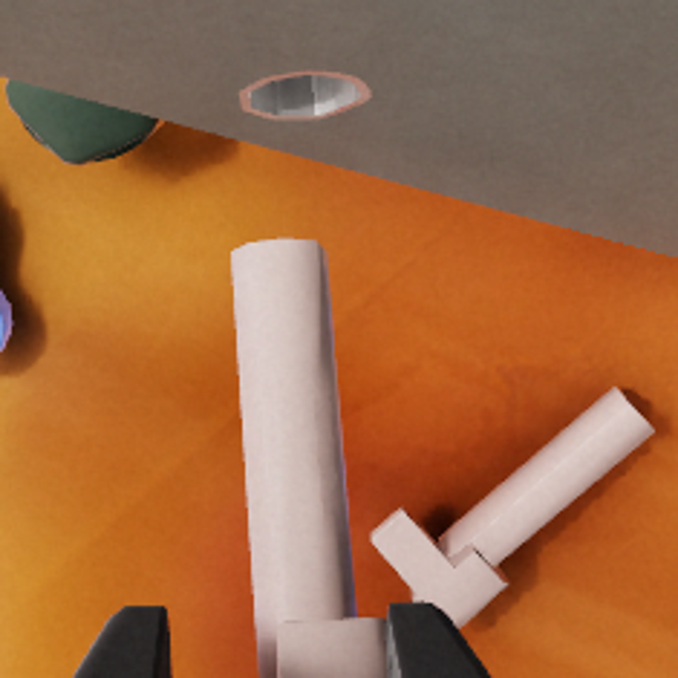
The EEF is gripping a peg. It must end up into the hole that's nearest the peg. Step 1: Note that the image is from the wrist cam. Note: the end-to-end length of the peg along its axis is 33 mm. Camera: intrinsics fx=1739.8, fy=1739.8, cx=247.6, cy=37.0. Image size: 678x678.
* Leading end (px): [278, 252]
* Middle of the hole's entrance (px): [303, 96]
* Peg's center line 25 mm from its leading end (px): [306, 651]
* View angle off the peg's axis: 74 degrees
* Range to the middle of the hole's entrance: 12.3 cm
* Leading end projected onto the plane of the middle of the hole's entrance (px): [267, 80]
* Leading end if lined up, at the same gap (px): [315, 264]

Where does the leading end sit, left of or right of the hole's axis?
Left

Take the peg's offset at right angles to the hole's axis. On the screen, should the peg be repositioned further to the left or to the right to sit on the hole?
It should be repositioned further to the right.

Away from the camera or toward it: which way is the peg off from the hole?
toward
